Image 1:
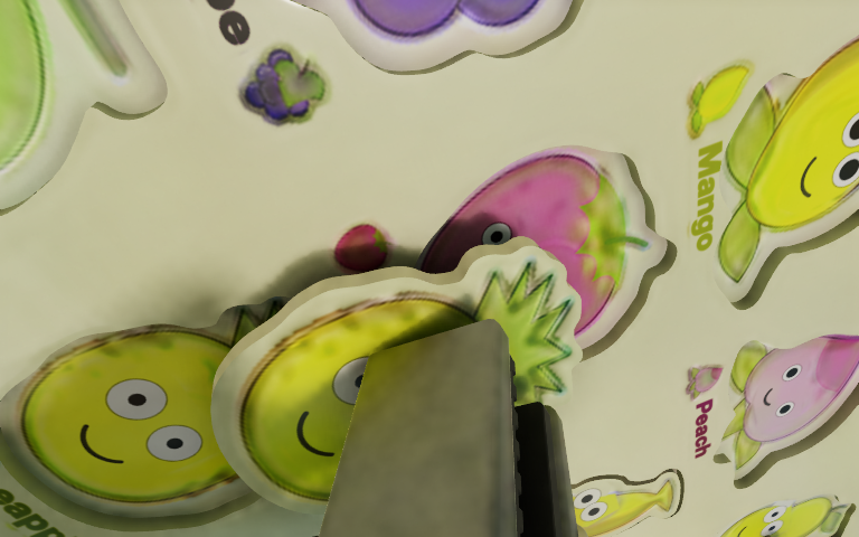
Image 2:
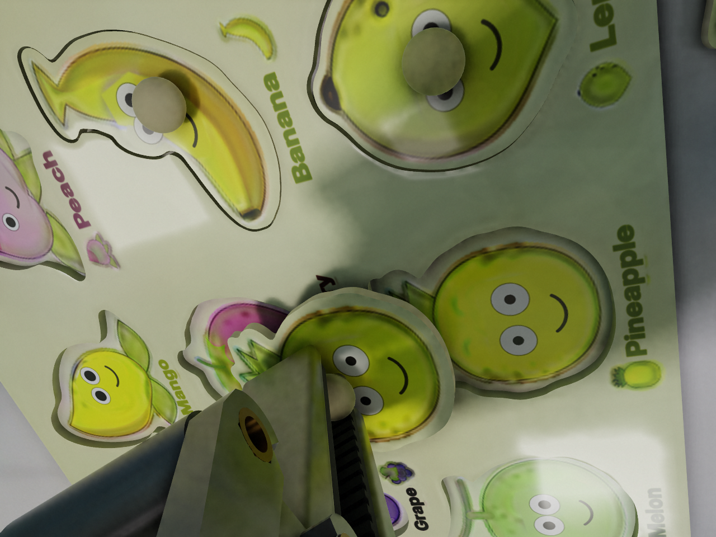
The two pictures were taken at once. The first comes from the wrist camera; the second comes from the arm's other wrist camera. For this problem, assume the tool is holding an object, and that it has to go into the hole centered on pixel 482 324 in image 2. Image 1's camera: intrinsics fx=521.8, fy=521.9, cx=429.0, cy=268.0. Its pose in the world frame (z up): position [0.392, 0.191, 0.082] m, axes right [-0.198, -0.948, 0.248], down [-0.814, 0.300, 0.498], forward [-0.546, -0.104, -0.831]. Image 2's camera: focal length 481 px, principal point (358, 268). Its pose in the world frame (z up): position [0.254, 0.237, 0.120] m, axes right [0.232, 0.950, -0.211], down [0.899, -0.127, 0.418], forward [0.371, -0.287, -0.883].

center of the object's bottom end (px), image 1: (410, 379)
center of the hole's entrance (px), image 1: (201, 426)
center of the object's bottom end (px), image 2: (338, 375)
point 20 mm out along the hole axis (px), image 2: (483, 369)
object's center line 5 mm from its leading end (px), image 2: (333, 387)
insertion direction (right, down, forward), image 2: [0.21, -0.42, 0.88]
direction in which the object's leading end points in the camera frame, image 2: [0.24, -0.42, 0.88]
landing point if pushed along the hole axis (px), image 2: (347, 352)
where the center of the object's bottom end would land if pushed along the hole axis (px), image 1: (397, 339)

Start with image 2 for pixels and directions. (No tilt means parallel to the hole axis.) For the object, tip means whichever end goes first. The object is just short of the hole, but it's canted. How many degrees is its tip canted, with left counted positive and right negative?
-2°

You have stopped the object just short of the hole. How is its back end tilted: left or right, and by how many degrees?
Left, 2°

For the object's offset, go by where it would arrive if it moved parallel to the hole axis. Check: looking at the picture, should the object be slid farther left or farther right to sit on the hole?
Farther right

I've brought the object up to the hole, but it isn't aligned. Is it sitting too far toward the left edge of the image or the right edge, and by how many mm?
The left edge, 35.2 mm

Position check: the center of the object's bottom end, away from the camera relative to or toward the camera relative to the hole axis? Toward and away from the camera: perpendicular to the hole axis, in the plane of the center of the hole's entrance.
away

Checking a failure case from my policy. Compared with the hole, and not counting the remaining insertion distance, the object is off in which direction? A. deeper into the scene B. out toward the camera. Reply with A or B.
A
